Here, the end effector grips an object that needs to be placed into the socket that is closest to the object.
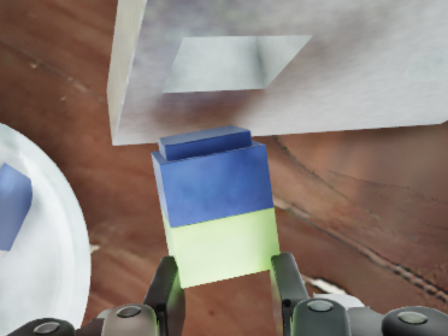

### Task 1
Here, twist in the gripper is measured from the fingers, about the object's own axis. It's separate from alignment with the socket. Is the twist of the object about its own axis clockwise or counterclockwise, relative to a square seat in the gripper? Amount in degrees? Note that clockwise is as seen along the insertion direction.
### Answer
14° clockwise

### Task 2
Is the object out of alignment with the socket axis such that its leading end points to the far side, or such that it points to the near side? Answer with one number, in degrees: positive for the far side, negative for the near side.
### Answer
-23

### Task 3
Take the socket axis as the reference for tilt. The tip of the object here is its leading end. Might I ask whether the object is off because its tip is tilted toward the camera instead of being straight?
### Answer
Yes

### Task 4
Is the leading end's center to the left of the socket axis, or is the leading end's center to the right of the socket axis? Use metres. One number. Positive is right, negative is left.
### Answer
-0.012

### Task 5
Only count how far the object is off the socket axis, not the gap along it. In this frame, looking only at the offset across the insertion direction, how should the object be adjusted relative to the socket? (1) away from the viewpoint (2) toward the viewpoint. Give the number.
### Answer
2

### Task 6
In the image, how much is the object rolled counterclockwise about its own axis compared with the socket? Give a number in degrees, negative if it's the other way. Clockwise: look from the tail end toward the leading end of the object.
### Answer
7

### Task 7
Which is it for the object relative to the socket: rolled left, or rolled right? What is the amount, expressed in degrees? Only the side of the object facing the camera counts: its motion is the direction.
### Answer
7° left

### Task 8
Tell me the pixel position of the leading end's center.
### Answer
(201, 134)

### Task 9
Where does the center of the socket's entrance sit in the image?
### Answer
(230, 66)

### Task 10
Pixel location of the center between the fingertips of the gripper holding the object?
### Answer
(228, 283)

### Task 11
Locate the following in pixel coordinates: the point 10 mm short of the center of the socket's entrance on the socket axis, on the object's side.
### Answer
(235, 100)

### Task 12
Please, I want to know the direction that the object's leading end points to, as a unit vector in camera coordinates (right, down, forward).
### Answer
[-0.16, -0.97, -0.20]

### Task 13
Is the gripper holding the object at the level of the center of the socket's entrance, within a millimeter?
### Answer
No

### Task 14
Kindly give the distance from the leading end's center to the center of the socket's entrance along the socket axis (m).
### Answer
0.012
